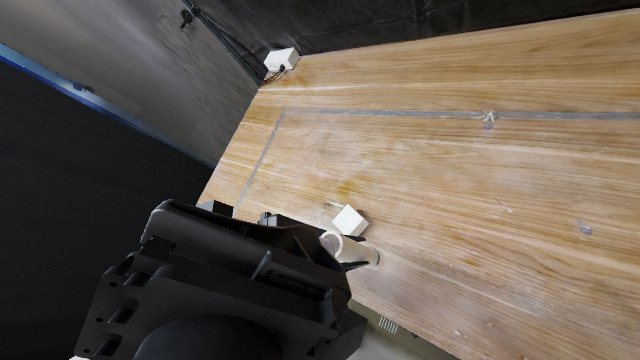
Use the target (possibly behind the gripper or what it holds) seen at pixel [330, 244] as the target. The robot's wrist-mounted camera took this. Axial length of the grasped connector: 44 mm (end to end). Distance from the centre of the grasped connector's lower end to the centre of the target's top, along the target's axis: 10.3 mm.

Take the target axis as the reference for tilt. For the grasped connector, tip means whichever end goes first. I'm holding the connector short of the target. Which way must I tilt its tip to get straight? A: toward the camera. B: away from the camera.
B
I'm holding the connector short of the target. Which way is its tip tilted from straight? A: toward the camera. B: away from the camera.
A
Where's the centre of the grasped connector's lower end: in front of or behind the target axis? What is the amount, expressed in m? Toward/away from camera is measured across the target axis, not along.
in front, 0.0013 m
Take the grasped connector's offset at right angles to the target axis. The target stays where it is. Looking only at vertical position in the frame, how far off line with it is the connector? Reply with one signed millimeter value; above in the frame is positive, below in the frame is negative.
-12.9 mm
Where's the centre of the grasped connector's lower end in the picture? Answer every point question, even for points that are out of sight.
(323, 257)
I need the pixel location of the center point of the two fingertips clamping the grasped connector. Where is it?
(297, 242)
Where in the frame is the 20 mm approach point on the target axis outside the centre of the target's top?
(321, 241)
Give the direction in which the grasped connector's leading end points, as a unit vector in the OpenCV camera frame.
[0.78, 0.34, 0.52]
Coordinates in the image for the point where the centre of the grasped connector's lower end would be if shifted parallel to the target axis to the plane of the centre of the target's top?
(328, 258)
